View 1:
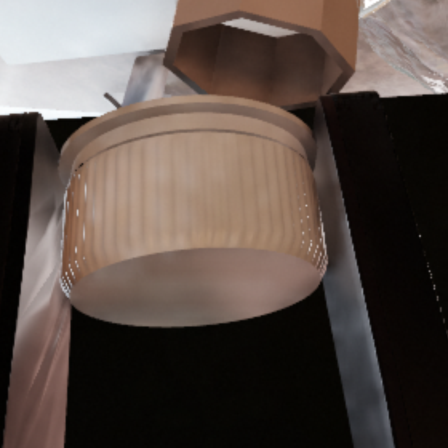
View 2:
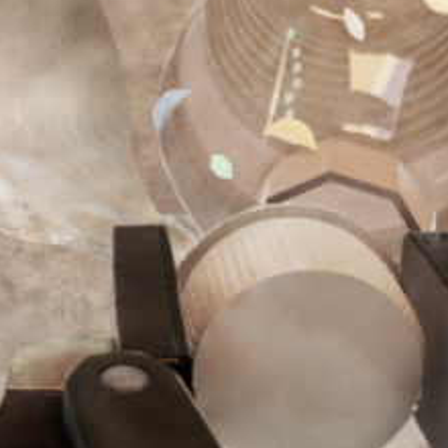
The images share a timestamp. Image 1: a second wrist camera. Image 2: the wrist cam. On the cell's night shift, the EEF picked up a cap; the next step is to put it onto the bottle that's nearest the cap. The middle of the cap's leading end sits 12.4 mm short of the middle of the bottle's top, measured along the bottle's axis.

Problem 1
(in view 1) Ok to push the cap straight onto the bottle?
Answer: Not yet. Swing the cap's tail end 13° left and 6° away from the camera, pivoting on its leading end. Shift the cap 5.9 mm right and 3.3 mm toward the camera. Then guide it straight on.
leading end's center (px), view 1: [190, 161]
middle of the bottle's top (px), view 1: [255, 68]
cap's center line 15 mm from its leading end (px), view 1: [196, 287]
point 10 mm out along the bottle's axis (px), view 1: [244, 140]
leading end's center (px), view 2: [284, 312]
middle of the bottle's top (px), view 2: [338, 254]
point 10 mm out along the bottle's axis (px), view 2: [336, 290]
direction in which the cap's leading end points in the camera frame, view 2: [0.02, -0.24, 0.97]
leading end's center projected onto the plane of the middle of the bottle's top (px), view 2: [290, 266]
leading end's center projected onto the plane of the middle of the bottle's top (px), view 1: [207, 72]
